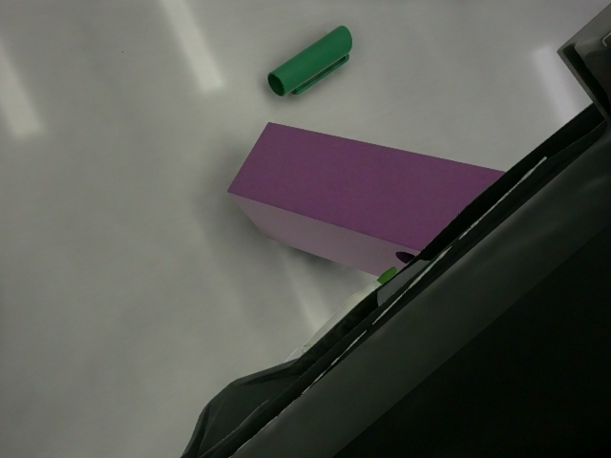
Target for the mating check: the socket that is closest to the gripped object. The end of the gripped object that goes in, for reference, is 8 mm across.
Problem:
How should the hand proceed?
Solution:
Tilt the gripped object's back end 17° right, pivoting on its leading end. Move the gripped object 0.3 cm right and 0.5 cm away from the camera. Then slide it straight in.
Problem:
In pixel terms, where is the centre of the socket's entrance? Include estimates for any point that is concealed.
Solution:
(411, 260)
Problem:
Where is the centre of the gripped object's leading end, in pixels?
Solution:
(395, 267)
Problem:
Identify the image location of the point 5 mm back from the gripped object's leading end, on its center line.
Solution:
(384, 279)
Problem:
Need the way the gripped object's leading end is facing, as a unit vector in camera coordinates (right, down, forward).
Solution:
[0.69, -0.69, 0.24]
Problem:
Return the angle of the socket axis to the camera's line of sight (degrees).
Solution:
71
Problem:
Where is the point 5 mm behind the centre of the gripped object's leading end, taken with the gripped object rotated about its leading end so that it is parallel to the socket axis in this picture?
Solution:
(388, 282)
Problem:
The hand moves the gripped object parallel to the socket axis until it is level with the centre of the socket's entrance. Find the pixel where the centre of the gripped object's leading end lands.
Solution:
(403, 250)
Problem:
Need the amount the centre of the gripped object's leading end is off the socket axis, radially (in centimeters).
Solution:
0.6
